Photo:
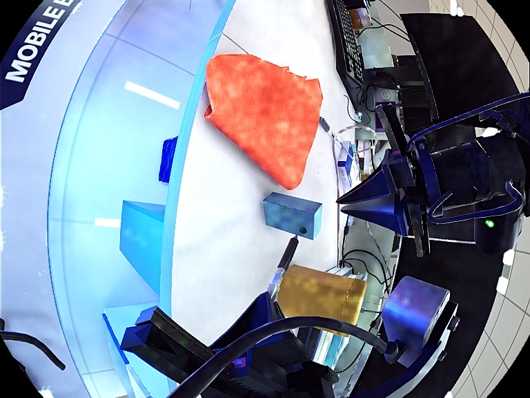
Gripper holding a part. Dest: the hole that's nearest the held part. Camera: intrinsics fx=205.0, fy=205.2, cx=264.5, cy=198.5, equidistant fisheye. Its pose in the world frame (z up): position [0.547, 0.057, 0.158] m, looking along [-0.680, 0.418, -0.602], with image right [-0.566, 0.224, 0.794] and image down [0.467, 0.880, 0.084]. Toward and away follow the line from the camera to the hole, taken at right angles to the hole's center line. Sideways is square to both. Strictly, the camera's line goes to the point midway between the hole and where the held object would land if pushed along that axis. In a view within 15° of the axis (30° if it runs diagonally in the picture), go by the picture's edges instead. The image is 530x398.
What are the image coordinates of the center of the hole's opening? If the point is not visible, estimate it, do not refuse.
(302, 230)
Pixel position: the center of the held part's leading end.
(296, 234)
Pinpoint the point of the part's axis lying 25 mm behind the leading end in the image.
(290, 250)
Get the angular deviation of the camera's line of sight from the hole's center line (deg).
46
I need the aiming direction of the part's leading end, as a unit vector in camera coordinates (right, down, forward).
[0.38, -0.50, 0.78]
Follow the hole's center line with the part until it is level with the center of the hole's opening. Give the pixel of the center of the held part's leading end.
(302, 227)
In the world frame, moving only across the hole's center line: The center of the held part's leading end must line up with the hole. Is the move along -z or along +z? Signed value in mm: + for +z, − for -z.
-1
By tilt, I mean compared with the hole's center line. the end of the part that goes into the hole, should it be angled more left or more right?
right
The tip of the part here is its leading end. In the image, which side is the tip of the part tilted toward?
Left
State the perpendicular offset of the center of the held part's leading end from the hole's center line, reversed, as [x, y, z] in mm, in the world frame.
[0.0, 4.5, -0.9]
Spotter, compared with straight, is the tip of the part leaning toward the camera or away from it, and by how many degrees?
Away from the camera, 6°
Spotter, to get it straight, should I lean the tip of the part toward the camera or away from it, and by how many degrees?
Toward the camera, 6°
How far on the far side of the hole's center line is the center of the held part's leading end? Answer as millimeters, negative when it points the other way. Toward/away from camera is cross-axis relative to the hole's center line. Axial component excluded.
-4
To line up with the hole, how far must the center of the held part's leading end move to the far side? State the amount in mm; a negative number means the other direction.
4
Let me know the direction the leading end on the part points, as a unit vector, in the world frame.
[-0.98, -0.03, -0.21]
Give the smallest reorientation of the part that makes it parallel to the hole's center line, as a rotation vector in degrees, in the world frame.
[0, 12, -2]
